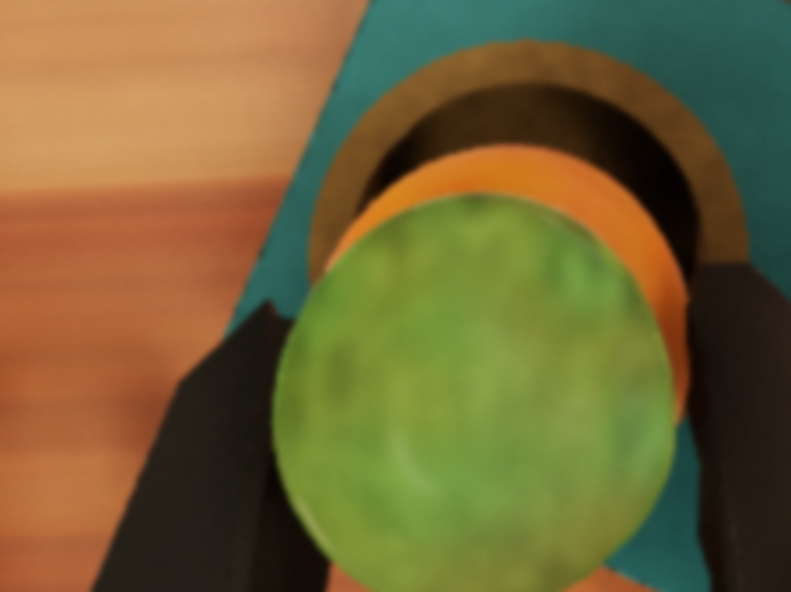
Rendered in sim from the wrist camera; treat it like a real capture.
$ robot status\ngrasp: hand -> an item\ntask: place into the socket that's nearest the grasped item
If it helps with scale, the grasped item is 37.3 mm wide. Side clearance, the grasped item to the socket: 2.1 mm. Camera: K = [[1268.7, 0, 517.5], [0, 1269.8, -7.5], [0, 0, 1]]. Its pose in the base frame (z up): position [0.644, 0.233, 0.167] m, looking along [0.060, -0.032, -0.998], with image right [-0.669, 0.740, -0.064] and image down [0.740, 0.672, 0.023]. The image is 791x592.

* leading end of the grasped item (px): (513, 312)
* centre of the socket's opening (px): (526, 260)
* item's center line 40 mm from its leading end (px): (478, 401)
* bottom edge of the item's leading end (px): (512, 484)
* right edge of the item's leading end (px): (681, 315)
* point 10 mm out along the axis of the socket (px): (521, 281)
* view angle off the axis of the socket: 13.6°
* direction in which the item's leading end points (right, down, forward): [0.07, 0.08, 0.99]
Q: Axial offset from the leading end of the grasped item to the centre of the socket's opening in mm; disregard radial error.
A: Can't tell exactly when looking along the axis: about 1 to 17 mm. A side view would help.
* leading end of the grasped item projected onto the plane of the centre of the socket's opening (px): (518, 293)
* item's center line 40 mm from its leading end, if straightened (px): (479, 452)
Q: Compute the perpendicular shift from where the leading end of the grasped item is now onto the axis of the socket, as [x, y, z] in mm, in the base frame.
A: [-3.6, -1.9, 0.0]
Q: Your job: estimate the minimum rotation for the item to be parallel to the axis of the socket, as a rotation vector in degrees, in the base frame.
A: [-4, 4, 0]
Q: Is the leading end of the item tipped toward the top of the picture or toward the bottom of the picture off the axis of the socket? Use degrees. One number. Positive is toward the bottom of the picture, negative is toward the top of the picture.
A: +5.7
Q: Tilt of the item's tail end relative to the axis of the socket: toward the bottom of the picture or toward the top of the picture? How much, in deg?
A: up, 5.7°
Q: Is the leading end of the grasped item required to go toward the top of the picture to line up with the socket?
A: yes
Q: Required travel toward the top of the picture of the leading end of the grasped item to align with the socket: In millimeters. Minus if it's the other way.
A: +3.9
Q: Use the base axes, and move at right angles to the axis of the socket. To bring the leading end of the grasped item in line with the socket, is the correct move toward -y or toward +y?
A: -y
